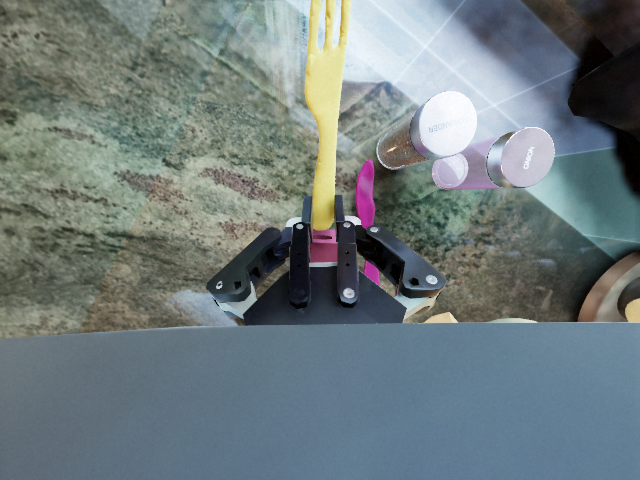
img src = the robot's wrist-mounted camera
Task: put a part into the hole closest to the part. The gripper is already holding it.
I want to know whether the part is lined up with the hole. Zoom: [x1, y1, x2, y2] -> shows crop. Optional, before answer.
[270, 150, 390, 270]
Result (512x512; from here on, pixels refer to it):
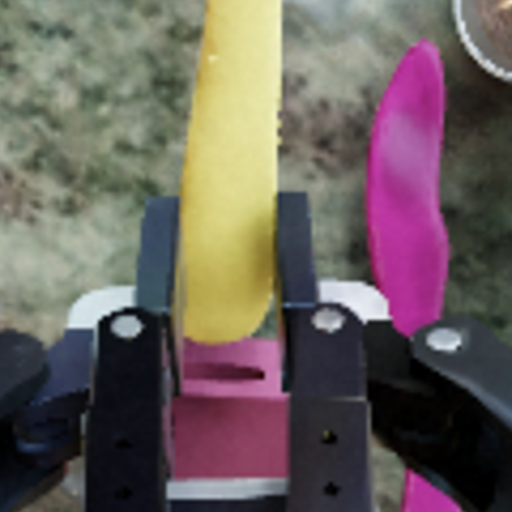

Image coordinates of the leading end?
[218, 341]

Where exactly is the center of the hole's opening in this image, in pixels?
[212, 372]

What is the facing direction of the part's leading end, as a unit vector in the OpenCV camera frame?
[-0.02, 0.71, 0.71]

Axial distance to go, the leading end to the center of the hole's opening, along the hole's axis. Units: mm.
2.6 mm

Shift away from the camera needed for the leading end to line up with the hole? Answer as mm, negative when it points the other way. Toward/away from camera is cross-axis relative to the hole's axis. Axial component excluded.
-7.6

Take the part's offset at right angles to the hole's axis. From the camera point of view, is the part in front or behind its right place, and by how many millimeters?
Behind, 7.6 mm

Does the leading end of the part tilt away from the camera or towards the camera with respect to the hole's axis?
Away

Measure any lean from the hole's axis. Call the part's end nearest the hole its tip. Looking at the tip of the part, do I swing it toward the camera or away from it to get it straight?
Toward

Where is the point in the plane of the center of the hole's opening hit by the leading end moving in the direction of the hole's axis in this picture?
[216, 350]

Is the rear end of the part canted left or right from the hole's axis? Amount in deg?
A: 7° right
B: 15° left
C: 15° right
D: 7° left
D

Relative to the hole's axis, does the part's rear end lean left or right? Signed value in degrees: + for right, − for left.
-7
